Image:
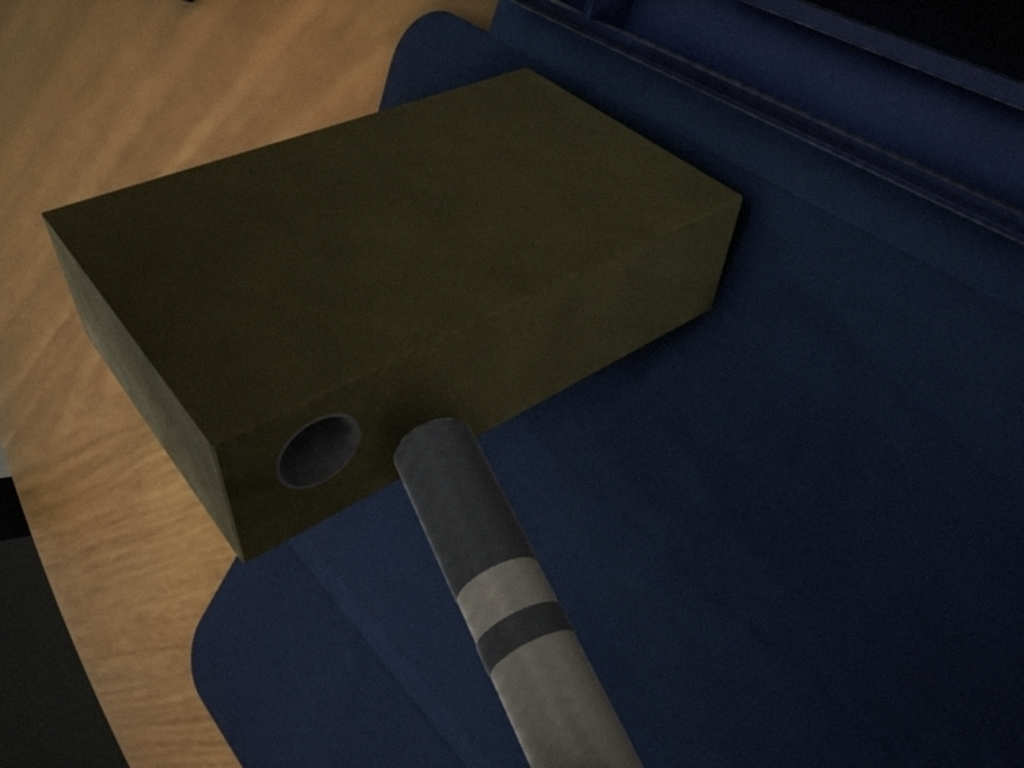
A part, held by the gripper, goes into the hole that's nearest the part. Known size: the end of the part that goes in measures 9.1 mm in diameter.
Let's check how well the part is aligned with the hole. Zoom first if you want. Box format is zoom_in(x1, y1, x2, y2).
zoom_in(230, 200, 720, 690)
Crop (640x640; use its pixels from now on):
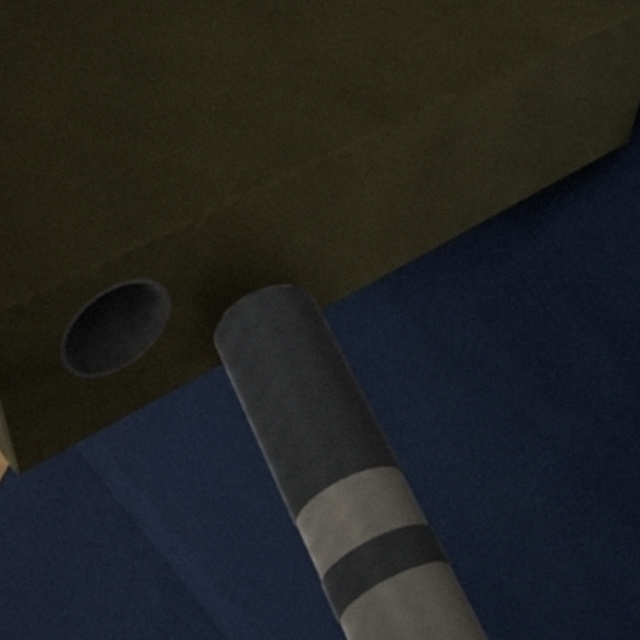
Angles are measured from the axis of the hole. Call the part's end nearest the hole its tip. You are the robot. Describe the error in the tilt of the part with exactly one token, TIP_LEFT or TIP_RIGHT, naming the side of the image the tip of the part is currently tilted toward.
TIP_RIGHT
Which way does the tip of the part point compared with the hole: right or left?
Right
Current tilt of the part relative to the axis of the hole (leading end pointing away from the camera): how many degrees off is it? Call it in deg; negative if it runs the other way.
-2
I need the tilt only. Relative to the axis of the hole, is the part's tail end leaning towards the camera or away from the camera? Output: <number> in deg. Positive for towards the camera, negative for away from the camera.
-2
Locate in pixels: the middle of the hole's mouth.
[117, 329]
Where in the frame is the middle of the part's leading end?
[261, 315]
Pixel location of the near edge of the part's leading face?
[243, 291]
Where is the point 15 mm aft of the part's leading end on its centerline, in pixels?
[333, 465]
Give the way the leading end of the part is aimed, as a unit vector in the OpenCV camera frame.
[-0.42, -0.74, 0.53]
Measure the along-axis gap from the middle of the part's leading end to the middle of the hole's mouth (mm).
8.0 mm
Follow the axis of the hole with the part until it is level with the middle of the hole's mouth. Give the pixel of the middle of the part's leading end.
[209, 259]
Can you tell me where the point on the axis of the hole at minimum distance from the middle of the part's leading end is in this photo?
[167, 388]
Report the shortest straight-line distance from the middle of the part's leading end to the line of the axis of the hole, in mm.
9.9 mm
